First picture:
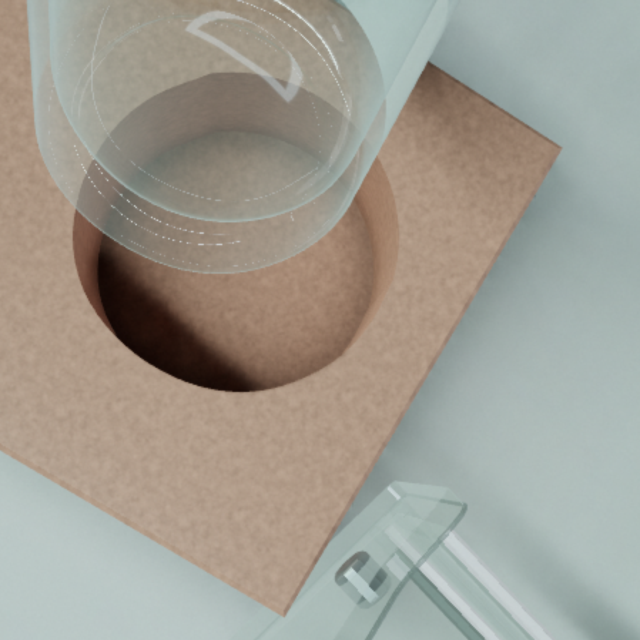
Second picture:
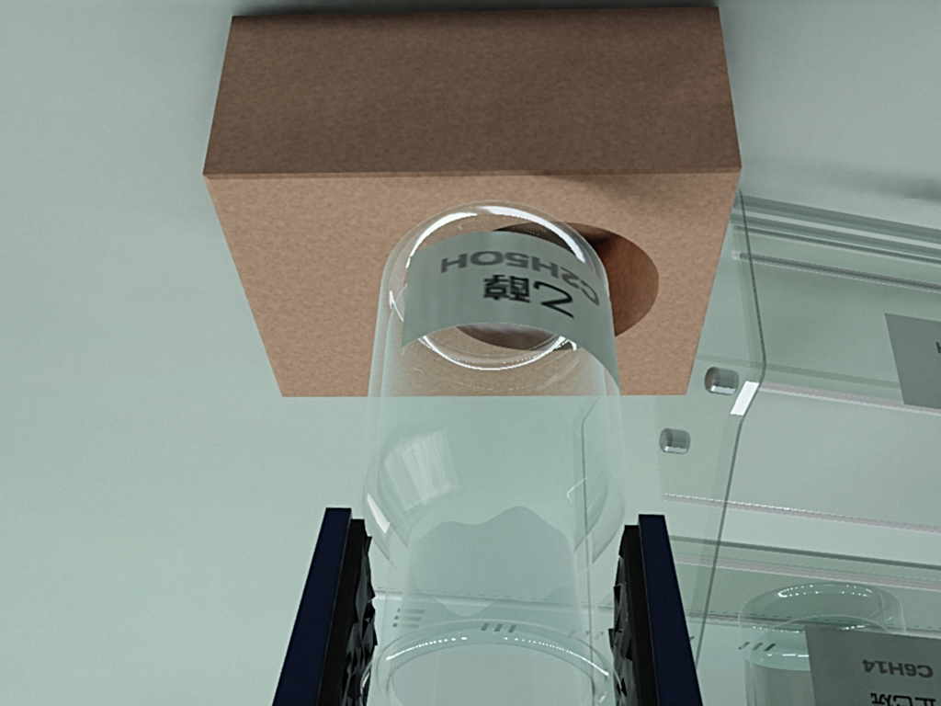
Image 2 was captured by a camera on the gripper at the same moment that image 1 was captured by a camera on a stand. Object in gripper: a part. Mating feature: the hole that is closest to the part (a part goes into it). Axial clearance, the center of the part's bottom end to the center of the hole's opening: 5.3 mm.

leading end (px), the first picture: (205, 128)
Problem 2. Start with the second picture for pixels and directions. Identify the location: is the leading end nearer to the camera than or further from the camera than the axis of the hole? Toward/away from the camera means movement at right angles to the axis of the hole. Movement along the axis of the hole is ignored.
nearer
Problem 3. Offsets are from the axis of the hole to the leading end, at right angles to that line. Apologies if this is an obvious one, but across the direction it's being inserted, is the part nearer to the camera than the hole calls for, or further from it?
nearer
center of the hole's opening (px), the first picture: (238, 232)
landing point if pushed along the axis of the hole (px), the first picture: (206, 140)
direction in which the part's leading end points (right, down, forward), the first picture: [-0.25, 0.26, 0.93]
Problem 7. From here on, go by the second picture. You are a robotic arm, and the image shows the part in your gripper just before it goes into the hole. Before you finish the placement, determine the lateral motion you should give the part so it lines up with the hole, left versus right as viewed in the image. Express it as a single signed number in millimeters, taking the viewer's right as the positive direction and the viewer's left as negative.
+10.5 mm
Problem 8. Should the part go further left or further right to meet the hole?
right
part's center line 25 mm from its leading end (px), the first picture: (230, 13)
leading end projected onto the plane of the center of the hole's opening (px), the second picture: (493, 267)
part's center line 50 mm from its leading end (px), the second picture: (491, 488)
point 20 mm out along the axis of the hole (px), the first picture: (239, 195)
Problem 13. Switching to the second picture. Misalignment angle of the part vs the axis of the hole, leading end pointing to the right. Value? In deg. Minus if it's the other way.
-0.3
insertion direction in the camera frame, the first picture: [-0.12, 0.05, 0.99]
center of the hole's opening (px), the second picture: (546, 292)
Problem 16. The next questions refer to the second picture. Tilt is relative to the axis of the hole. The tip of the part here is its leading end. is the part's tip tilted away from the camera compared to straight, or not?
yes
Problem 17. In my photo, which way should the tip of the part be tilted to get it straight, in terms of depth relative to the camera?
Toward the camera
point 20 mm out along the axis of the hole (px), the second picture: (548, 377)
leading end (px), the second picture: (493, 289)
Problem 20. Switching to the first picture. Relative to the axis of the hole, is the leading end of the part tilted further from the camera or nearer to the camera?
nearer
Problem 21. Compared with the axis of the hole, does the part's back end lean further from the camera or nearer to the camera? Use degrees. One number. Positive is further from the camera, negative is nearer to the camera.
+12.3
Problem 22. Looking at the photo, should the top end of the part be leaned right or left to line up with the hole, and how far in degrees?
Left, 8.2°
